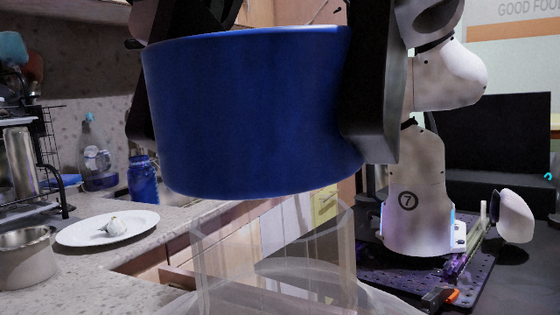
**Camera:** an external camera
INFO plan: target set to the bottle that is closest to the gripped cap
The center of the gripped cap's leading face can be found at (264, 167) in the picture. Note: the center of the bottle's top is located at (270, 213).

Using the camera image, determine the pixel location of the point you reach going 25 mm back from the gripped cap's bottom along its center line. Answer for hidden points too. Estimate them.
(251, 45)
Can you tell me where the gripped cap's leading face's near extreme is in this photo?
(267, 201)
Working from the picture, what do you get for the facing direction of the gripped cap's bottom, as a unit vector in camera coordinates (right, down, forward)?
[0.09, 0.97, 0.23]
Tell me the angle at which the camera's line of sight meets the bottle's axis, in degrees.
71°
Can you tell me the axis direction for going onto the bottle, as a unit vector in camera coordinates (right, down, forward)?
[0.08, 0.98, 0.18]
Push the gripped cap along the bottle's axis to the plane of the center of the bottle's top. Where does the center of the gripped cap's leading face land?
(269, 217)
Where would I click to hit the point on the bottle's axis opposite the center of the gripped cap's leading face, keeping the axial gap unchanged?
(266, 165)
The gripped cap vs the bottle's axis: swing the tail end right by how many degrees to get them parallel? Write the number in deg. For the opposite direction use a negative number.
1
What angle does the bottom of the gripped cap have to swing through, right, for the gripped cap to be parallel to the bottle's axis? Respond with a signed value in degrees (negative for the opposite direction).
-1
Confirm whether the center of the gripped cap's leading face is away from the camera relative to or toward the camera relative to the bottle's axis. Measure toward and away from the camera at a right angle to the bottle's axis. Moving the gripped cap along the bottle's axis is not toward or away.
Toward
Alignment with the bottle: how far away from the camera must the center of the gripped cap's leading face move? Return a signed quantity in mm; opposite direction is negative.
2.4
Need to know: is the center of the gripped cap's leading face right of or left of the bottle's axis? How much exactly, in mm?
Left, 0.5 mm
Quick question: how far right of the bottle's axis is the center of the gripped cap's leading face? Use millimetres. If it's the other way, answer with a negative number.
-0.5
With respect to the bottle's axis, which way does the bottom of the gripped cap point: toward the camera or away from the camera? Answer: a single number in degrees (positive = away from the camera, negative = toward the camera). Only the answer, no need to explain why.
3
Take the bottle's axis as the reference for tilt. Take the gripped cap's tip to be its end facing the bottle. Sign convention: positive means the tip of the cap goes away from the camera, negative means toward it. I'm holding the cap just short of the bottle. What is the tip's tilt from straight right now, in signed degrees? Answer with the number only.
3
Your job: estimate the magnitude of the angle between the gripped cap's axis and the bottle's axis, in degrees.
3°
